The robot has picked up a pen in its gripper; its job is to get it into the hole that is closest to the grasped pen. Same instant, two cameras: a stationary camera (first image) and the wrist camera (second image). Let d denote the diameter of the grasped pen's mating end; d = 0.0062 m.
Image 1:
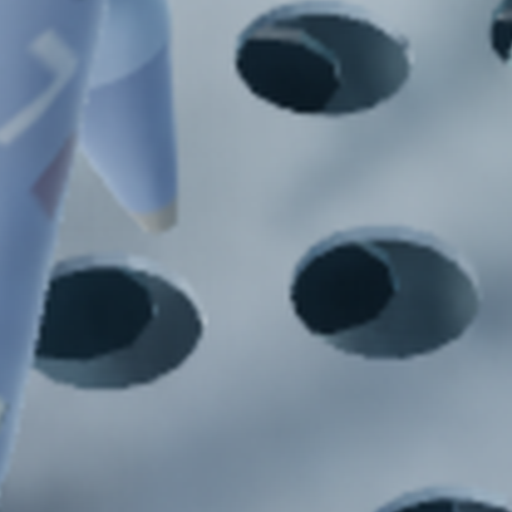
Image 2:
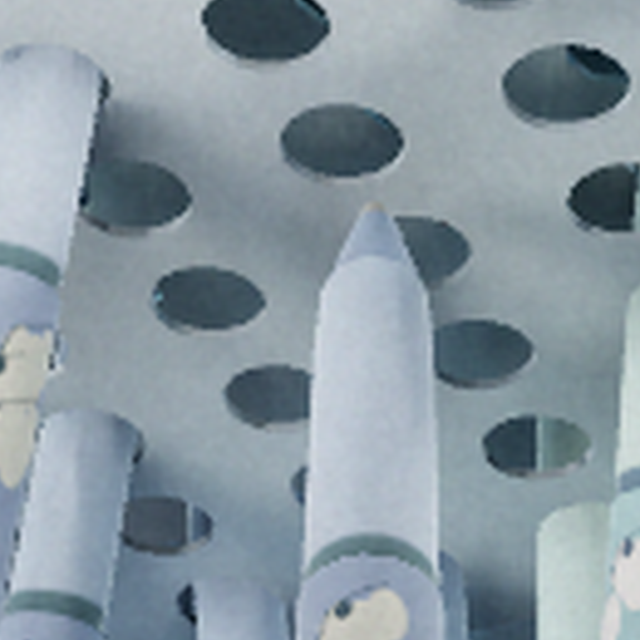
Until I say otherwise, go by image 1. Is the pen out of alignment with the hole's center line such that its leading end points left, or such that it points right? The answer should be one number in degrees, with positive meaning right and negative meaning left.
15
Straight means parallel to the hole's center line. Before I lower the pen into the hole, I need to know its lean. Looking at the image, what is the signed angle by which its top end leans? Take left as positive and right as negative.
15°
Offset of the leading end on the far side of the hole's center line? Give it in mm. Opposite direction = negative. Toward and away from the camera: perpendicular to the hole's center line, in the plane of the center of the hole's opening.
2
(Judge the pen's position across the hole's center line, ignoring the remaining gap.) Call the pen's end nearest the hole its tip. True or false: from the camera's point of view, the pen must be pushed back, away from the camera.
False
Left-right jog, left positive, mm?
3 mm
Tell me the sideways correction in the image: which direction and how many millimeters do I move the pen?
Left, 3 mm
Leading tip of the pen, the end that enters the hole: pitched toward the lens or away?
Toward the lens
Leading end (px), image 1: [160, 222]
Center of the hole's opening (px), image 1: [106, 321]
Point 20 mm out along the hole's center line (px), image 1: [95, 63]
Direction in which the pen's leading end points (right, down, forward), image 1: [0.22, 0.72, 0.66]
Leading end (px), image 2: [375, 211]
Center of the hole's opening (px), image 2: [342, 145]
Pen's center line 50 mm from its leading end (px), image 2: [369, 586]
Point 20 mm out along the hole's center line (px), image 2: [336, 315]
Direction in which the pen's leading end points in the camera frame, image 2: [0.05, -0.48, 0.88]
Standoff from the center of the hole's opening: 6 mm
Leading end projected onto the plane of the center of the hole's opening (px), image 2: [376, 164]
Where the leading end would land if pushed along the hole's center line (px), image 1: [162, 293]
